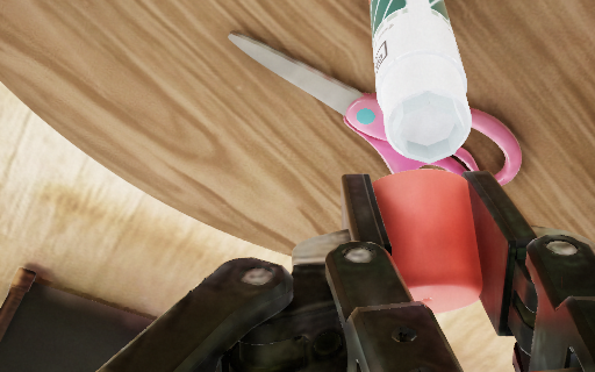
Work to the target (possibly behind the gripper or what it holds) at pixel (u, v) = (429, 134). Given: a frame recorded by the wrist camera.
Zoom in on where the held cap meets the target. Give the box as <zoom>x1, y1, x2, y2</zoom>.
<zoom>230, 32, 570, 372</zoom>
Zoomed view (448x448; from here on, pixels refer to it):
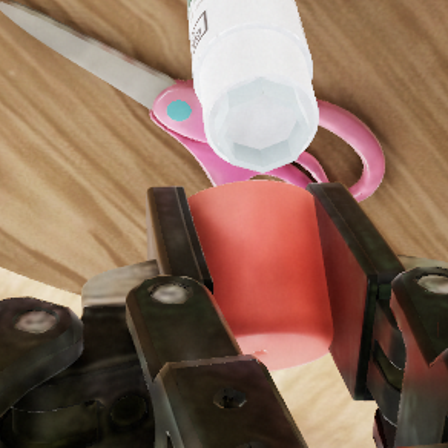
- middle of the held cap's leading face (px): (243, 213)
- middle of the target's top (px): (263, 135)
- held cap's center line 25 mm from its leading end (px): (259, 345)
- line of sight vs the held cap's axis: 65 degrees
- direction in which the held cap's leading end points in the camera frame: [-0.04, -0.89, 0.45]
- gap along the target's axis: 25.1 mm
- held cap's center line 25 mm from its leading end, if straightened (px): (255, 309)
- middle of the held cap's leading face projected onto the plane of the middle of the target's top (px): (233, 137)

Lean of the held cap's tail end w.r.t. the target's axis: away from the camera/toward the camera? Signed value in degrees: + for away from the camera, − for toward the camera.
26

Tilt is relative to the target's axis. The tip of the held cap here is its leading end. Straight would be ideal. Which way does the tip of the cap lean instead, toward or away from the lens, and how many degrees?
Toward the lens, 26°
